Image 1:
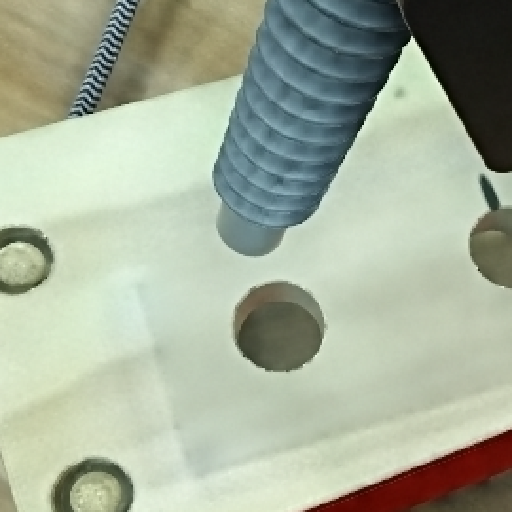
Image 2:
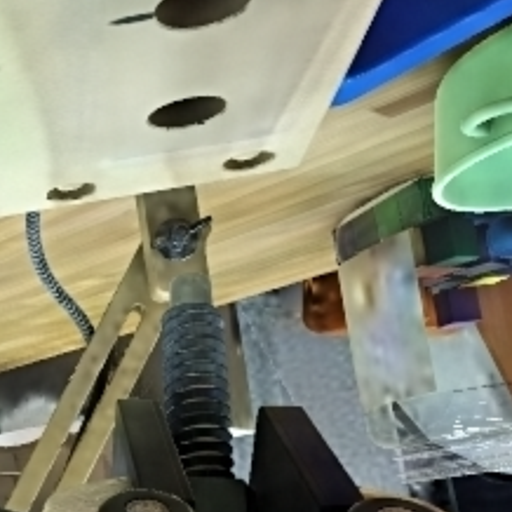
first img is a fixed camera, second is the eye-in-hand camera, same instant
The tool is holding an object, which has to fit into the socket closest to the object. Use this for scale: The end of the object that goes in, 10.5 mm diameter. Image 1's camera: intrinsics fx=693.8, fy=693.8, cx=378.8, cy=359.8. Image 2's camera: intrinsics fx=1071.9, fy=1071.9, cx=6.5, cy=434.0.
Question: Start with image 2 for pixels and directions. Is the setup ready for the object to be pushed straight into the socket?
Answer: Not yet. Tilt the object's rear end 5° right and 21° to the far side, pivoting on its leading end. Move the object 0.42 cm right and 0.16 cm to the near side. Then slide it straight in.
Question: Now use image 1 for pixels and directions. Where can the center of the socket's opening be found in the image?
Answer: [279, 325]
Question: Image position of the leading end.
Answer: [248, 230]
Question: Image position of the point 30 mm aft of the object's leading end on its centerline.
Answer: [343, 8]
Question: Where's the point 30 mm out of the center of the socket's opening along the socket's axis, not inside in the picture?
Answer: [277, 257]
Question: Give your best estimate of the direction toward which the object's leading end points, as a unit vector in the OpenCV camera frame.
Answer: [-0.40, 0.41, 0.82]
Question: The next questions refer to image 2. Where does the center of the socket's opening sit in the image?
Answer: [187, 113]
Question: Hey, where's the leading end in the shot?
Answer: [190, 282]
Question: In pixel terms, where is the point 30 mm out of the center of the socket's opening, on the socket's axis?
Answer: [213, 275]
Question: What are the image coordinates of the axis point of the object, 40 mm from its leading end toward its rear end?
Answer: [201, 489]
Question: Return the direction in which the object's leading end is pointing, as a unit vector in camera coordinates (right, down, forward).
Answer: [0.03, -0.91, 0.42]
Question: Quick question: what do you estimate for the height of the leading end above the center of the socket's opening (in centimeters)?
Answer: 3.01 cm
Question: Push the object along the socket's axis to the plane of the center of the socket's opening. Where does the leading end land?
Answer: [164, 121]
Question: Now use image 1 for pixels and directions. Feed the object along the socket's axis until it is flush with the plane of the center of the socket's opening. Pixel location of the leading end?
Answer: [258, 306]
